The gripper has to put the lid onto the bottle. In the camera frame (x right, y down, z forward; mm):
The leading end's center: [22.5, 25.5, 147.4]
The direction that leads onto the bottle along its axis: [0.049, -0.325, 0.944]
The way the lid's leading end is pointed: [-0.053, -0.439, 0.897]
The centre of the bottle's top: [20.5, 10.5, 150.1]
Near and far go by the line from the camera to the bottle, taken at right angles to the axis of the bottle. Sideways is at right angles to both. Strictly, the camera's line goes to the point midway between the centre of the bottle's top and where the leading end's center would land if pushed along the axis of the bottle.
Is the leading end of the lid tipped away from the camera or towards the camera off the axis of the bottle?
towards
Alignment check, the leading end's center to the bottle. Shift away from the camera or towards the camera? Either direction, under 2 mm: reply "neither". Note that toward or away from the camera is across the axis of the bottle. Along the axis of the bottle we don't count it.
towards
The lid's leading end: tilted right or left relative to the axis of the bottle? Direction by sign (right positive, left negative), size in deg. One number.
-4.1
